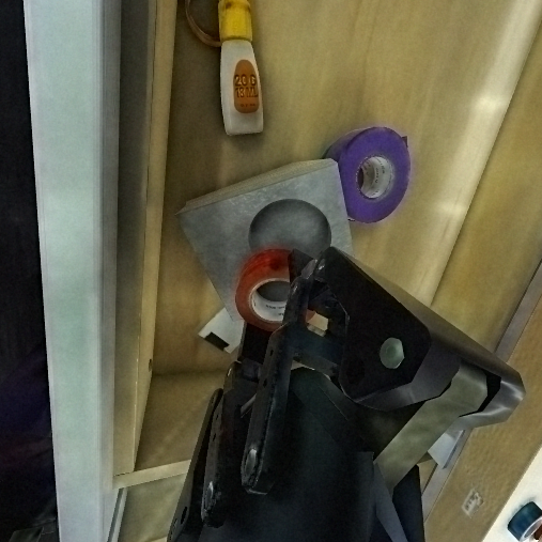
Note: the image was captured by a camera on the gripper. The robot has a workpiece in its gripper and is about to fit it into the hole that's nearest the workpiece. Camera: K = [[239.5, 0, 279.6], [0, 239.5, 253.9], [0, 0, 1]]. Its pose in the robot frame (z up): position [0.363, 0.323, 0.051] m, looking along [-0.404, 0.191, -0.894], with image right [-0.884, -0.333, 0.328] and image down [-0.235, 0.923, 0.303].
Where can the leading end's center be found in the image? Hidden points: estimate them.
(277, 282)
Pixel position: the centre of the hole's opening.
(289, 240)
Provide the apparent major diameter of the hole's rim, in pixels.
83 px
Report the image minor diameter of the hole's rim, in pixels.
76 px
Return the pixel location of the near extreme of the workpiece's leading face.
(276, 248)
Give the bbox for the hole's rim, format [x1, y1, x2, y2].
[248, 198, 331, 275]
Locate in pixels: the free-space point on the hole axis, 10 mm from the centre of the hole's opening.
(289, 247)
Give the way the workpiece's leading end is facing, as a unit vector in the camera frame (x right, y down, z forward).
[0.00, -0.49, 0.87]
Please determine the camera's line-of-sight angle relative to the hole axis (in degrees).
25.0°
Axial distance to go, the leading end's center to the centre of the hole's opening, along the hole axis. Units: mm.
5.1 mm
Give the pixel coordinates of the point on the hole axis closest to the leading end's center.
(289, 244)
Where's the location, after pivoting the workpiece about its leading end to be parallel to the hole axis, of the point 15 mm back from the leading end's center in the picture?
(277, 296)
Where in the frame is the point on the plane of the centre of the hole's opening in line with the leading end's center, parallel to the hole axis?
(277, 278)
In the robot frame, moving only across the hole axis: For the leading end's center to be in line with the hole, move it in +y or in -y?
-y
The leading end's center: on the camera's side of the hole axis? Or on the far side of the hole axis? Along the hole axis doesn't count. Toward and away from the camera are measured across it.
far side
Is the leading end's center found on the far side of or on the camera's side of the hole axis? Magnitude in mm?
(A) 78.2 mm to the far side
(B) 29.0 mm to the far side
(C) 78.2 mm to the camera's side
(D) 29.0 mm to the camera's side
B
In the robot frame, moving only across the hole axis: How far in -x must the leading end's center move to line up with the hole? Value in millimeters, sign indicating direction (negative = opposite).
-4.9
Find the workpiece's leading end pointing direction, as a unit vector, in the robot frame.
[-0.24, -0.28, -0.93]
